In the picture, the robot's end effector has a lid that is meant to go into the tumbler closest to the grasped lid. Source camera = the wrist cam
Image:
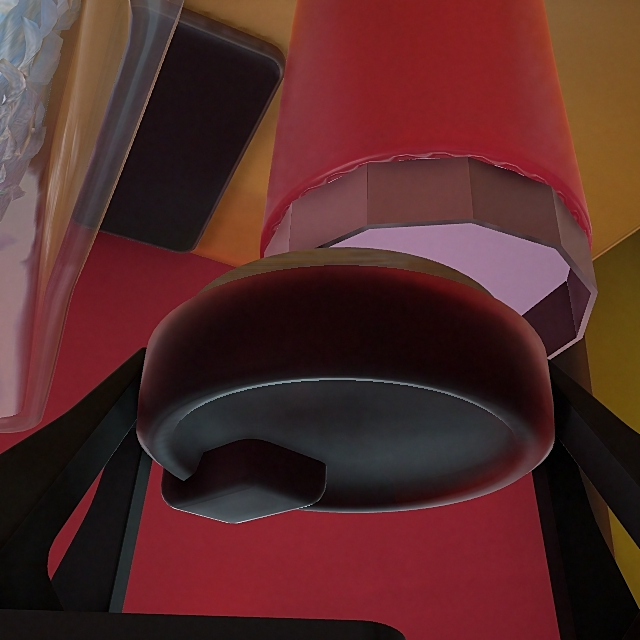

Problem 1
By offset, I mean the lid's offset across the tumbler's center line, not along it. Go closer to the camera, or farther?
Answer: Farther.
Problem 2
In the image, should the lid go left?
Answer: No
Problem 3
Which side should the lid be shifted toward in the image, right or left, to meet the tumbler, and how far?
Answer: Right, 18.3 mm
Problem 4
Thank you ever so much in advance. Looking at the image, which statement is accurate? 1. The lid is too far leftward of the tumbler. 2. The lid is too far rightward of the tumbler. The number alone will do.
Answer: 1
